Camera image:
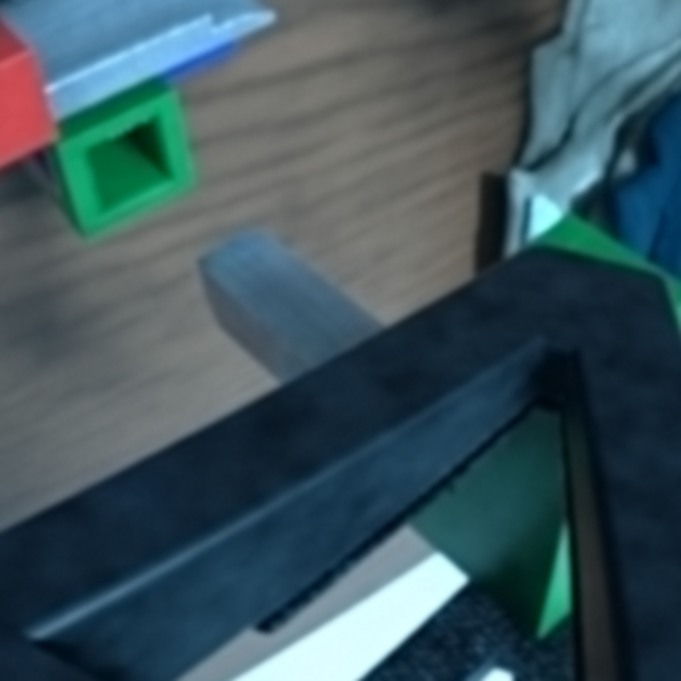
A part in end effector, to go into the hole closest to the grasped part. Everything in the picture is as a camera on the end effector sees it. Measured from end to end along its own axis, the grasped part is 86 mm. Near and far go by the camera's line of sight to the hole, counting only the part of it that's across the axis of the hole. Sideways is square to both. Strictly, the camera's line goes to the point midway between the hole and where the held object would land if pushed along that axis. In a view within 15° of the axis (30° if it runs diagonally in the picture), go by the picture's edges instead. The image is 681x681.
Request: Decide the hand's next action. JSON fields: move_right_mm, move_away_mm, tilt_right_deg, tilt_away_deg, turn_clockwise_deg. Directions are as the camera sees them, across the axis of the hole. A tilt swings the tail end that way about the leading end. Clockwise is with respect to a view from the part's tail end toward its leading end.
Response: {"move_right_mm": 0.2, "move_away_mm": -9.2, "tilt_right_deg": -3, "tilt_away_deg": -1, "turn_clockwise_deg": 0}
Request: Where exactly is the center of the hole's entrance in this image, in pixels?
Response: (129, 167)
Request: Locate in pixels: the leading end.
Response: (225, 265)
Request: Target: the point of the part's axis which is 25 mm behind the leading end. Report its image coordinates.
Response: (312, 339)
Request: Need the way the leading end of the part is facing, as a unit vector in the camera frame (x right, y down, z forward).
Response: [-0.60, -0.47, 0.64]
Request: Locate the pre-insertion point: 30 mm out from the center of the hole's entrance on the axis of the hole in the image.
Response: (209, 247)
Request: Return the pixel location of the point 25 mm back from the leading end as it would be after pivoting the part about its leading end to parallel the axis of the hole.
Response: (304, 344)
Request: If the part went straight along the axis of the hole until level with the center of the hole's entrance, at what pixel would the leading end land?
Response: (153, 192)
